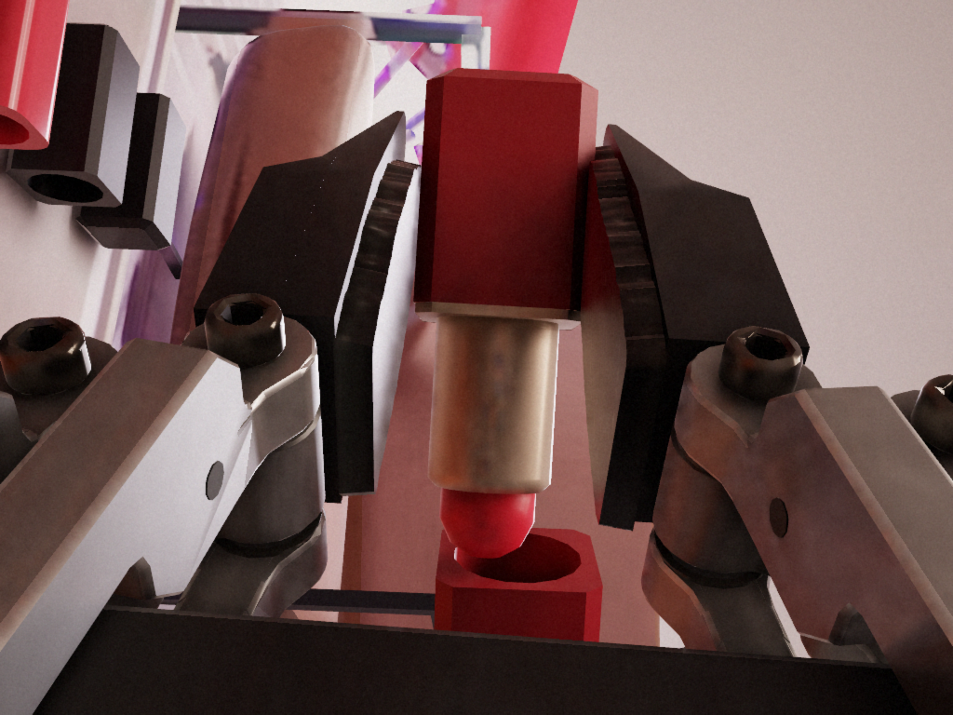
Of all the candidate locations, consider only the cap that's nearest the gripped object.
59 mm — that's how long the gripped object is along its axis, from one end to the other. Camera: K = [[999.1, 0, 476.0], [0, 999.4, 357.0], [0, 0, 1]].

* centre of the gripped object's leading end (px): (484, 555)
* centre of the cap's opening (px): (517, 556)
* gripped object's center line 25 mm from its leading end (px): (496, 357)
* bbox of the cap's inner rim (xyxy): [454, 532, 580, 583]
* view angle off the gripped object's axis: 81°
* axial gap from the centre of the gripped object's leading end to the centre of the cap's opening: 0.2 cm
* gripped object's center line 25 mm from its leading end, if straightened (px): (492, 361)
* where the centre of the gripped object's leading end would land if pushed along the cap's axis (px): (484, 569)
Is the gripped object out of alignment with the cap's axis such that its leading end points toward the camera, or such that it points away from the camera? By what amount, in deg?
toward, 14°
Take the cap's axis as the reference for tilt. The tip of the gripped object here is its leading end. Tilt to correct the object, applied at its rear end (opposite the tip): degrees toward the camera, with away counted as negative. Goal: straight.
14°
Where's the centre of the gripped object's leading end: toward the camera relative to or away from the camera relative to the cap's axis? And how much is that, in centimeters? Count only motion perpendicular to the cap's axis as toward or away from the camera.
toward, 0.5 cm
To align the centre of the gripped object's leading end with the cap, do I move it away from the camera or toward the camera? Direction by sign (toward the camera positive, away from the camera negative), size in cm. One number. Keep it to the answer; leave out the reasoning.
-0.5
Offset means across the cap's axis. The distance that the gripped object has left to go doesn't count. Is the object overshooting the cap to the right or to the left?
left
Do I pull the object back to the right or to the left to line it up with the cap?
right
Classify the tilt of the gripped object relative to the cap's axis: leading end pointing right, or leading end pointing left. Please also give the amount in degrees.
left, 1°
